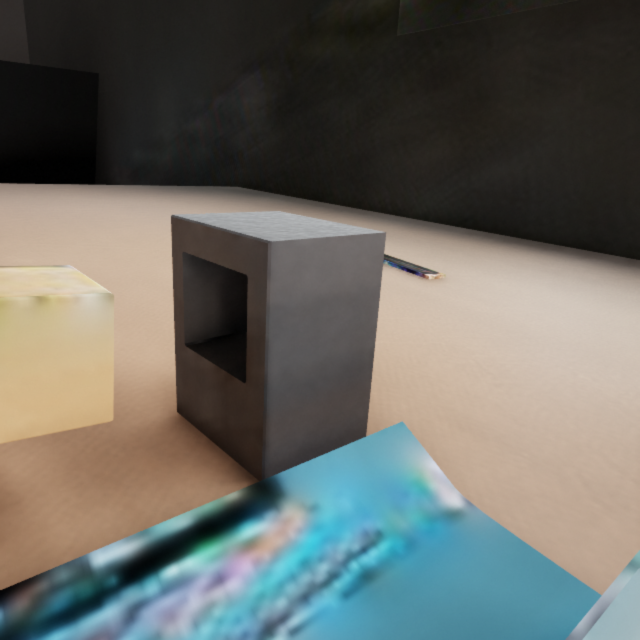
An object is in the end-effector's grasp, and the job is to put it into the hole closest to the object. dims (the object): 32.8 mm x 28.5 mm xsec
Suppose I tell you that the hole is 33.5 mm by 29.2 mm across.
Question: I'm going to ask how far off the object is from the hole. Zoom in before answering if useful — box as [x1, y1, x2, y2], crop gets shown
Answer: [0, 140, 390, 530]
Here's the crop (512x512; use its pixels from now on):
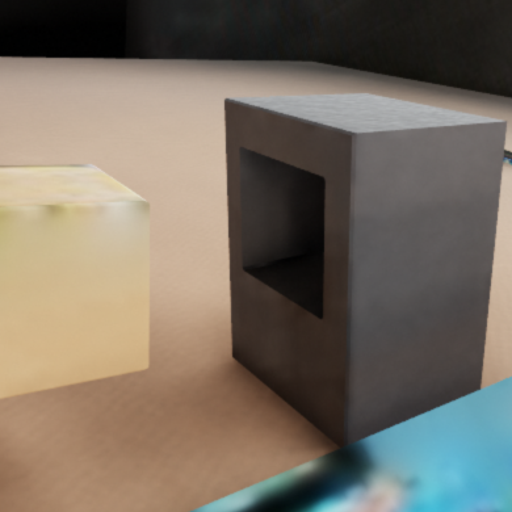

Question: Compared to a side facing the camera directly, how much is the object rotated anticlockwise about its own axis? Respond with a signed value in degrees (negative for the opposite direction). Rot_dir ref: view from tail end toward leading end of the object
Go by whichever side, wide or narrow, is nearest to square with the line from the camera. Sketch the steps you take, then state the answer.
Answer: Across its leading end, its midline runs from (121, 180) to (122, 334)
Square to the camera, that would run from (113, 179) to (129, 339)
So it's rolled about 18° clockwise
=> -18

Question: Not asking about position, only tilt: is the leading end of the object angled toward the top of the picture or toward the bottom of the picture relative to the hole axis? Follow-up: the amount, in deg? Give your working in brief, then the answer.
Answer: Leading end at (121, 259)
10 mm back along its center line: (59, 265)
If it were straight, that would be at (60, 270)
The difference has a component of 5.1 px toward the top of the picture
At about 5.96 px/mm, that's 5.1 / 5.96 = 0.9 mm
Its tail end leans asin(0.9 / 10) = 5° that way, so its leading end points toward the bottom of the picture
=> down, 5°

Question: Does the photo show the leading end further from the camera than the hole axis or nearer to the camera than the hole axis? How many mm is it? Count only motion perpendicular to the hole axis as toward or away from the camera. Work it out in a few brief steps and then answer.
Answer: Leading end at (121, 259), hole at (279, 228)
Gap along the axis ≈ 32.4 mm
Pushed straight in, it lands at (281, 230)
Its miss has a component of 2.5 px nearer to the camera
Scale that way ≈ 2.35 px/mm
Offset = 2.5 / 2.35 = 1.1 mm
=> nearer, 1.1 mm
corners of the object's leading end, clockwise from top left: (94, 163), (154, 201), (153, 369), (96, 304)
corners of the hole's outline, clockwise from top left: (239, 146), (325, 177), (323, 320), (242, 269)
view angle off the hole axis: 61°
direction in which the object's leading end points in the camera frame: [0.76, -0.08, 0.64]
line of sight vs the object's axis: 74°
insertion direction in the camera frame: [0.75, -0.16, 0.65]
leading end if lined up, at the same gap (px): (119, 257)
